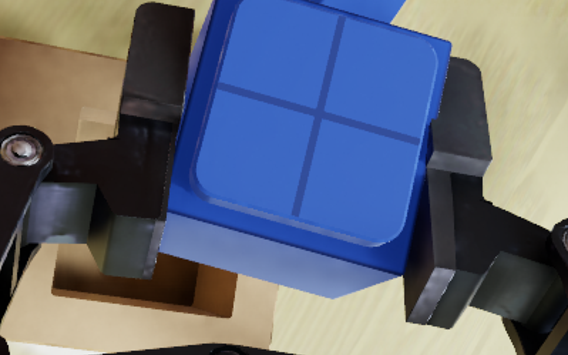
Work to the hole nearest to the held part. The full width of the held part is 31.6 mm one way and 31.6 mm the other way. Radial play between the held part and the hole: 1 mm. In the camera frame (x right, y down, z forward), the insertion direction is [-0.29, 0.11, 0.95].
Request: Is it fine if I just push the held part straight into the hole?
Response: No. Tilt the held part's rear end 9° toward the bottom of the picture and 10° to the far side, pivoting on its leading end. Twist it 8° counterclockwise, as seen from its rear end. Shift the held part 6.3 mm toward the bottom of the picture and 8.4 mm to the near side. Then guide it straight in.
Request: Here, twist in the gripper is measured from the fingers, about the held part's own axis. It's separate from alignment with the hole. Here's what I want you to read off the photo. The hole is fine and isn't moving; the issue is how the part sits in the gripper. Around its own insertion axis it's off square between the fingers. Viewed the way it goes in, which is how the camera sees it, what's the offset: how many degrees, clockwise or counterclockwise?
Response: 6 degrees clockwise
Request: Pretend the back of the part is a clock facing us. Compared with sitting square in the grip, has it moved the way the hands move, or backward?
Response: It has moved the way the hands move, 6°.
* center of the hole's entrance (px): [157, 213]
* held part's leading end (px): [262, 174]
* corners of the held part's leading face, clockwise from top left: [190, 53], [379, 107], [336, 300], [137, 246]
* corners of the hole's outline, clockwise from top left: [81, 105], [257, 136], [231, 319], [50, 295]
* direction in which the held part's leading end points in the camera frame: [-0.12, 0.26, 0.96]
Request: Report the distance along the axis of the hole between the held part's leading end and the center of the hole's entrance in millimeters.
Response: Can't tell exactly when looking along the axis: roughly 19 to 42 mm. A side view would help.
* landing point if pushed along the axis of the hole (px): [201, 178]
